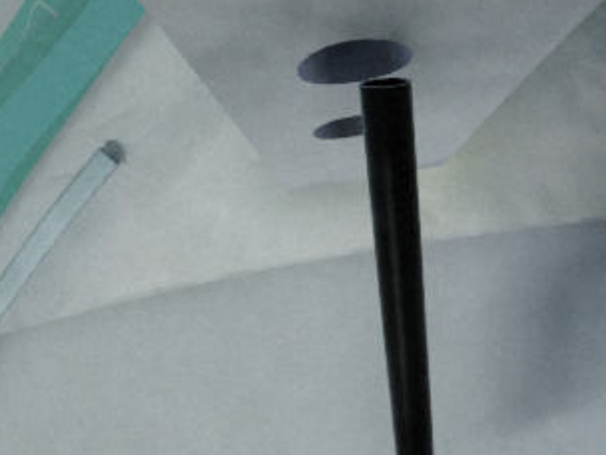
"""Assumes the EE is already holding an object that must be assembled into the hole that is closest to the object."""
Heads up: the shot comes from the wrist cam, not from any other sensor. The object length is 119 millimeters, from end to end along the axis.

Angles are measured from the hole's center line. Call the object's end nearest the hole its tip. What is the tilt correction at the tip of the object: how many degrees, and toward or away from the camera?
24° away from the camera

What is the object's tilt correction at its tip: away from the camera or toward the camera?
The tip needs 24° away from the camera.

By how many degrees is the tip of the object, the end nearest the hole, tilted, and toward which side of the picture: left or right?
5° to the right

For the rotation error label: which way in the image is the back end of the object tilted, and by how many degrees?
Left, 5°

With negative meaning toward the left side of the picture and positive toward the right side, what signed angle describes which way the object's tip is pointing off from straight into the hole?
+5°

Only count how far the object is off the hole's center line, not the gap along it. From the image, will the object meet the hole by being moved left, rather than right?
Yes
